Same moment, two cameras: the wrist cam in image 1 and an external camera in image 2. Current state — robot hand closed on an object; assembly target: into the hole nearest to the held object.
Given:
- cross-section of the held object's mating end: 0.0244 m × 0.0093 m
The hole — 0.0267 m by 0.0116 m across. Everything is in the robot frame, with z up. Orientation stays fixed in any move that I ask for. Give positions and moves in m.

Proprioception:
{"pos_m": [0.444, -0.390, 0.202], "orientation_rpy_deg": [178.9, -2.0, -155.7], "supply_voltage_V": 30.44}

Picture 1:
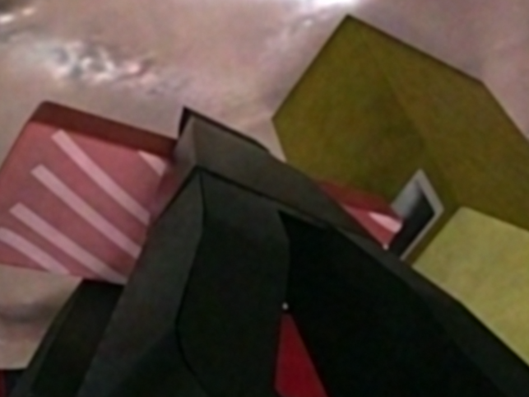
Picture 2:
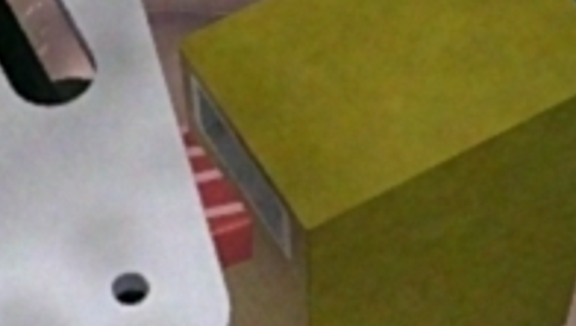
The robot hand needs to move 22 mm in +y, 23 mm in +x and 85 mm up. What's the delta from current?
[0.023, 0.022, 0.085]
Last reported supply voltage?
30.44 V
